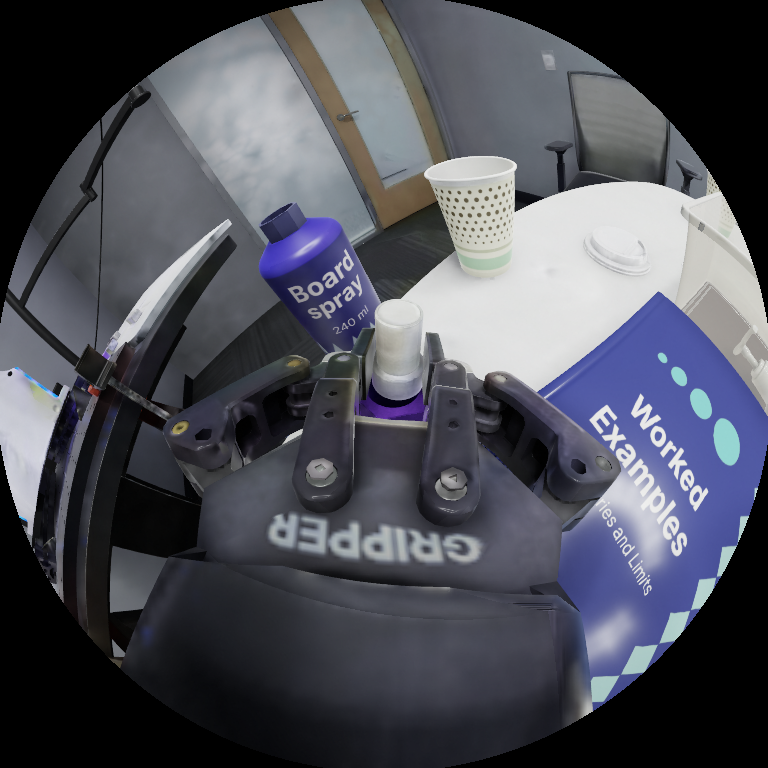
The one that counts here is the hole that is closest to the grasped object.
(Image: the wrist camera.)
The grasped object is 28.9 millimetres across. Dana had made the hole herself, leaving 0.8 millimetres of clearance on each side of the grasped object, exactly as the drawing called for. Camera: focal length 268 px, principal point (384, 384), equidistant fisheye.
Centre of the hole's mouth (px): (392, 386)
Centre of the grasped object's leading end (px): (397, 379)
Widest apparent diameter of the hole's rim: 54 px
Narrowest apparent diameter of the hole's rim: 40 px
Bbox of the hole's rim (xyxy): [365, 367, 419, 407]
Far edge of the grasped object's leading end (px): (397, 360)
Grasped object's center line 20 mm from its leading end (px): (398, 354)
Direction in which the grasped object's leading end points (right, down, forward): [0.02, 0.62, 0.79]
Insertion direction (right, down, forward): [0.02, 0.68, 0.74]
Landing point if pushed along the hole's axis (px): (397, 382)
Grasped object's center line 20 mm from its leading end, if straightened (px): (398, 352)
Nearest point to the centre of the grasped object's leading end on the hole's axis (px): (392, 383)

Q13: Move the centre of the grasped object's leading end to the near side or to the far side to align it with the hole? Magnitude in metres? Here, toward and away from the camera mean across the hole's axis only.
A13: 0.0028 m to the near side

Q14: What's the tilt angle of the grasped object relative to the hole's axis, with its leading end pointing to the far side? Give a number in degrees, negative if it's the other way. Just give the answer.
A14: 4.4

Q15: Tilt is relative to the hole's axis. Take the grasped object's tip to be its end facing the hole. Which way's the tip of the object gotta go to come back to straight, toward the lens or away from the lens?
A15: Toward
